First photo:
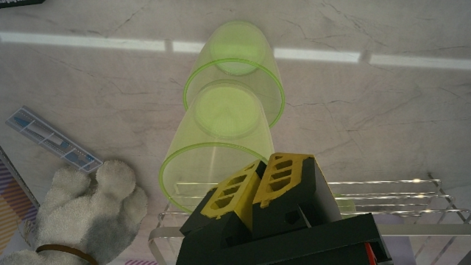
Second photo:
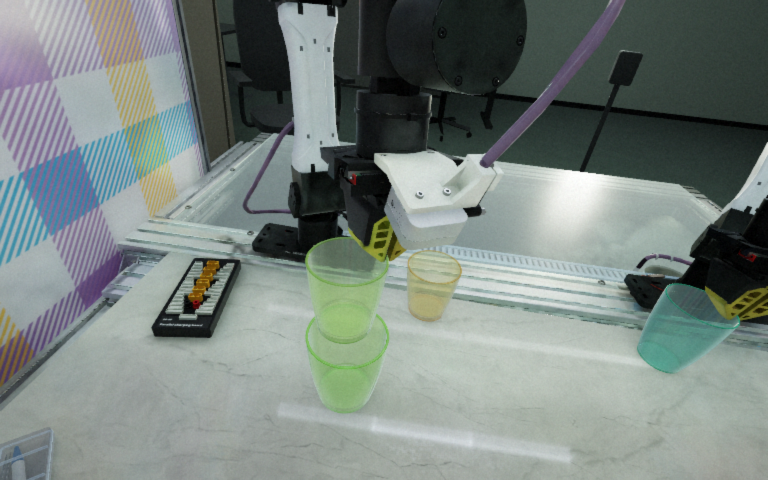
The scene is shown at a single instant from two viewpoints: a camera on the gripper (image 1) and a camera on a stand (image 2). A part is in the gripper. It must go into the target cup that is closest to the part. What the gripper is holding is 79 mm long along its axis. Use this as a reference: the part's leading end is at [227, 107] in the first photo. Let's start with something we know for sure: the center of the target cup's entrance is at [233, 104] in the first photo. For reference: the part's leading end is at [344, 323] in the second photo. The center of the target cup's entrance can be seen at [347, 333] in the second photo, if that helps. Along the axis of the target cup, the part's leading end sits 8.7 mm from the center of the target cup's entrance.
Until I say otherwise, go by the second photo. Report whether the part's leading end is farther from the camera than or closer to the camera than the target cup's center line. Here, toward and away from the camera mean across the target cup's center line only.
farther

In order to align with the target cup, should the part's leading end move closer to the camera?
yes

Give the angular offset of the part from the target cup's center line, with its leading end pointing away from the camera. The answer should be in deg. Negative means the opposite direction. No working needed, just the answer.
-2

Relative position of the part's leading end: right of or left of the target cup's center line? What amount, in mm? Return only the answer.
3.6 mm left
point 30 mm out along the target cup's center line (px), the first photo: [231, 129]
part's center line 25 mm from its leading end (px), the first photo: [225, 128]
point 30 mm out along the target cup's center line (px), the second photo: [349, 311]
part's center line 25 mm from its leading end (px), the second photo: [345, 305]
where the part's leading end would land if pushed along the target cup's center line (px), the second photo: [344, 330]
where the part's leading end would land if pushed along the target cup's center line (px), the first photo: [228, 100]

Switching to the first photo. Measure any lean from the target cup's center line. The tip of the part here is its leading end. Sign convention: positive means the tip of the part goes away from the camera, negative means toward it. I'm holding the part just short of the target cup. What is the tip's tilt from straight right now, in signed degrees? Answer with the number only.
2

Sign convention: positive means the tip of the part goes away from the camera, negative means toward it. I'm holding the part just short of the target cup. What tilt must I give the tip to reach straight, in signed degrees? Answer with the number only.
-2
